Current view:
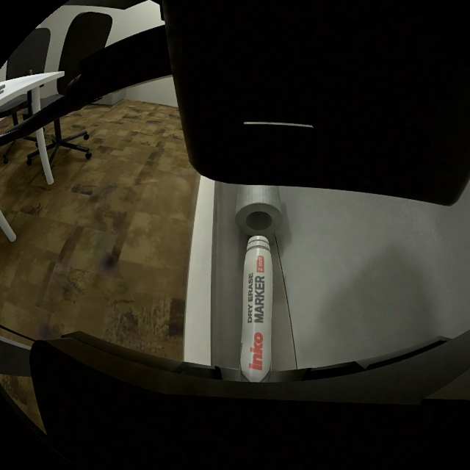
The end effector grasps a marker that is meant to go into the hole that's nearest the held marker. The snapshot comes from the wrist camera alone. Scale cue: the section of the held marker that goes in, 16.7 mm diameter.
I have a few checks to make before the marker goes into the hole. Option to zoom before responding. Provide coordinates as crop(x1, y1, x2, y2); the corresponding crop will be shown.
crop(190, 150, 340, 300)
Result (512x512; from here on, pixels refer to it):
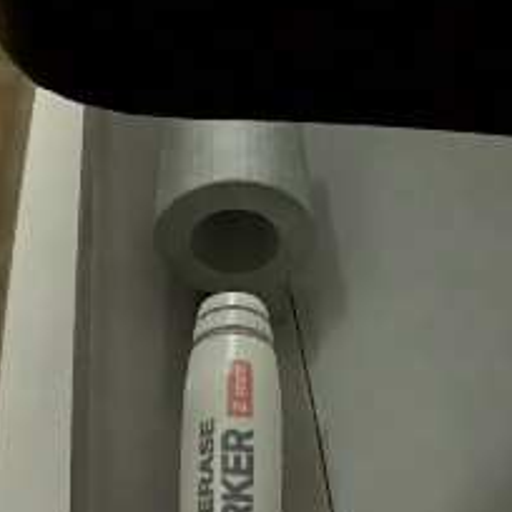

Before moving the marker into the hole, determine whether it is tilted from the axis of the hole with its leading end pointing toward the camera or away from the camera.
Toward
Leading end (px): (232, 312)
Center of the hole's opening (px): (235, 242)
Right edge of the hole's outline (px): (280, 242)
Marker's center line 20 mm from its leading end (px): (232, 405)
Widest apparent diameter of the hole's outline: 90 px
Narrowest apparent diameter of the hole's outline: 64 px
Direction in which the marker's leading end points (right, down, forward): [0.07, -0.77, 0.63]
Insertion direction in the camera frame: [0.08, -0.75, 0.66]

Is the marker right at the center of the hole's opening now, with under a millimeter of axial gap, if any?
No
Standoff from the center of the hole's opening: 19.5 mm
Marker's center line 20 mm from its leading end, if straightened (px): (232, 402)
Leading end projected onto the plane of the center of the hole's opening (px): (232, 240)
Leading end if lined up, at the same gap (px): (235, 315)
